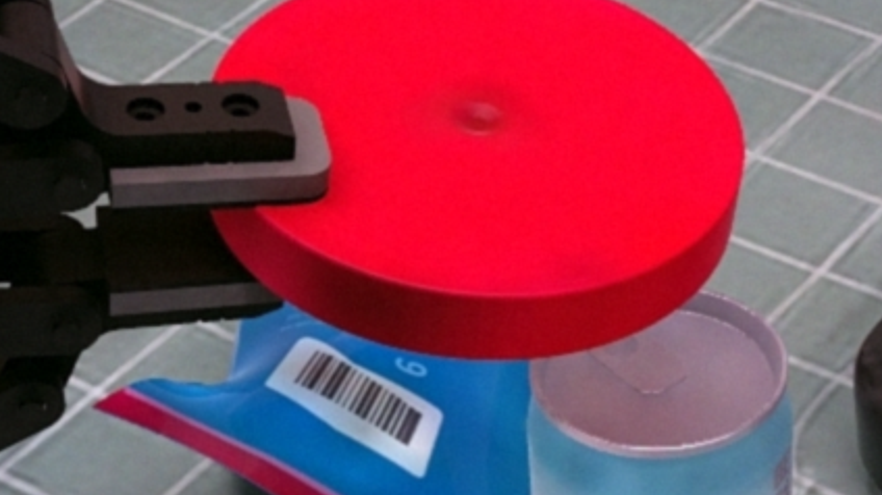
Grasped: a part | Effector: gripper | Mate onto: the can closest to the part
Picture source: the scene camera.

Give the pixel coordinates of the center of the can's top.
(658, 363)

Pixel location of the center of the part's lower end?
(471, 181)

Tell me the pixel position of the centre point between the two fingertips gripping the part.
(274, 200)

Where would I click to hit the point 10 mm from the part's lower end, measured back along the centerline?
(475, 138)

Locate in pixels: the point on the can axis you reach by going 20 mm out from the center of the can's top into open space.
(656, 280)

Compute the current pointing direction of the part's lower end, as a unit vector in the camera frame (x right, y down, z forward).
[-0.11, 0.77, 0.63]

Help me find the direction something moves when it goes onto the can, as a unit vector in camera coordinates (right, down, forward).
[0.03, 0.80, 0.59]

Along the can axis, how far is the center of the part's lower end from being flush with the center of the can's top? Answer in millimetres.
41 mm

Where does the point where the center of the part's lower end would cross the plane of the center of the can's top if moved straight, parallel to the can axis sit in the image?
(483, 354)

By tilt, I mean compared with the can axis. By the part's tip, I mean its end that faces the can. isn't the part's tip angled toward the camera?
no

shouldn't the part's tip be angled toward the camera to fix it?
yes

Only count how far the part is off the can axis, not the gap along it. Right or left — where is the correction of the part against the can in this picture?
Right

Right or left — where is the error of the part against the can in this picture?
Left

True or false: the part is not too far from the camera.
False

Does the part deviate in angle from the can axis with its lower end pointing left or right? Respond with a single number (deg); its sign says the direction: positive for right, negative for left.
-8

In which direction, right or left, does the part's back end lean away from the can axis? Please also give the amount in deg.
8° right
